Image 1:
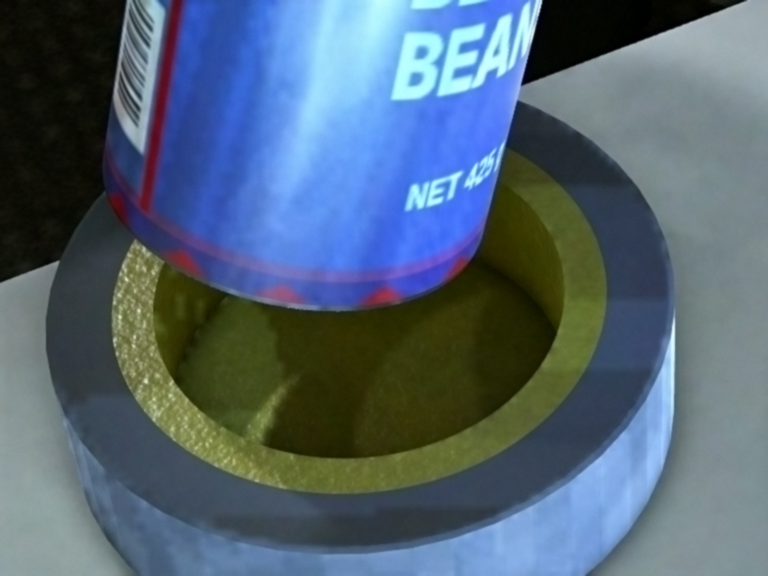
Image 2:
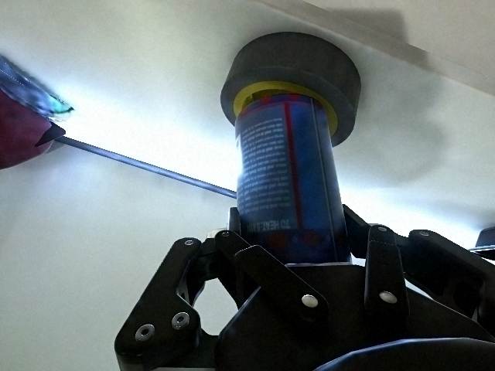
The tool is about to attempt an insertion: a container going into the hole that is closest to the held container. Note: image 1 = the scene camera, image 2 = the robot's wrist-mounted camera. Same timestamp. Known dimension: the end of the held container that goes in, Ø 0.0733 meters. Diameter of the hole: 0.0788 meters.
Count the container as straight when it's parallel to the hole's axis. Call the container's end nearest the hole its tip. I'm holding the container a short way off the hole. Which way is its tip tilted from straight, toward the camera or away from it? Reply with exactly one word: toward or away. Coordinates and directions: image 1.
toward

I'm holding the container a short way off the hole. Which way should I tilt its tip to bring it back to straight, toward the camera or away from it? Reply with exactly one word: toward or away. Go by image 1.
away

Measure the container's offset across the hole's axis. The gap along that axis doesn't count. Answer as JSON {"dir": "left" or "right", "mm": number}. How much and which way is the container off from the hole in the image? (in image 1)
{"dir": "left", "mm": 9.5}

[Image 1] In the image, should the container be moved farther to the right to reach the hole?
Yes

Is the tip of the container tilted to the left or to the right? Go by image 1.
The tip is tilted to the left.

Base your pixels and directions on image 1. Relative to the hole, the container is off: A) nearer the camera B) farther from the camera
B

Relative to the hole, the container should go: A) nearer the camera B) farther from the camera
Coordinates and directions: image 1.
A

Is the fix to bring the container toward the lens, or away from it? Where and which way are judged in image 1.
Toward the lens, 14.1 mm.
